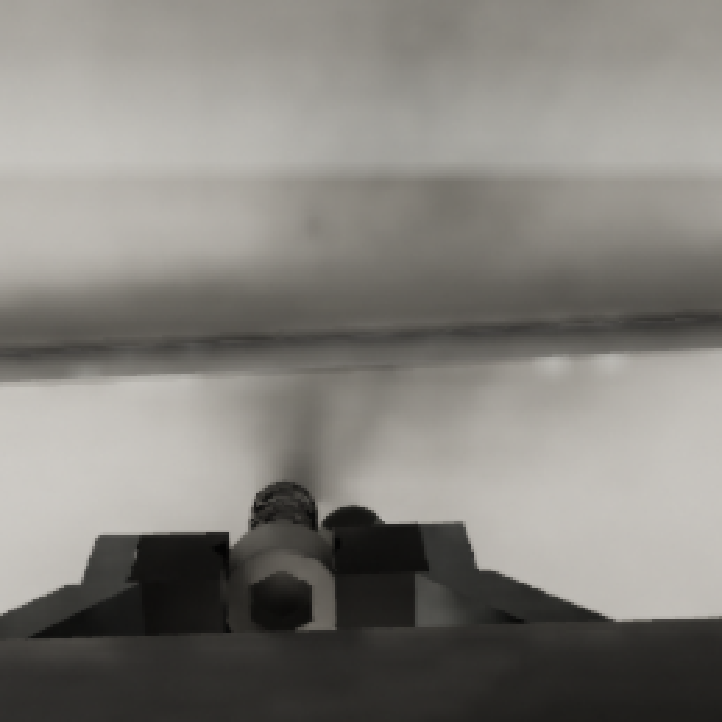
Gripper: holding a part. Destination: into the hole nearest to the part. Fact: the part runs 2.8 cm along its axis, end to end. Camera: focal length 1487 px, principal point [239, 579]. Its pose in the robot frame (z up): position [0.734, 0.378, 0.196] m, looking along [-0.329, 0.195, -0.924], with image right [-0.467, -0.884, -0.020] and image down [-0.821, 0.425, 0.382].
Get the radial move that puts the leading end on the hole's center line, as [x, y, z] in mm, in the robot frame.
[-8.1, -5.7, 0.0]

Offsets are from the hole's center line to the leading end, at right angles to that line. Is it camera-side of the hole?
Yes.

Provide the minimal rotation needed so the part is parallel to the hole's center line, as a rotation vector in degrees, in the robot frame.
[1, 0, 0]

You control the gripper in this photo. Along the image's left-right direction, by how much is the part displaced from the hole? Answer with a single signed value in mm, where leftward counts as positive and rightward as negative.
+8.3 mm
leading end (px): [283, 511]
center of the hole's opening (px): [352, 540]
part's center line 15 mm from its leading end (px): [282, 557]
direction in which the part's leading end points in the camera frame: [0.04, -0.39, 0.92]
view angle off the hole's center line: 21°
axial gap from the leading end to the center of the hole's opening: 2.1 mm
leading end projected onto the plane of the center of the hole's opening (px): [283, 506]
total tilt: 1°
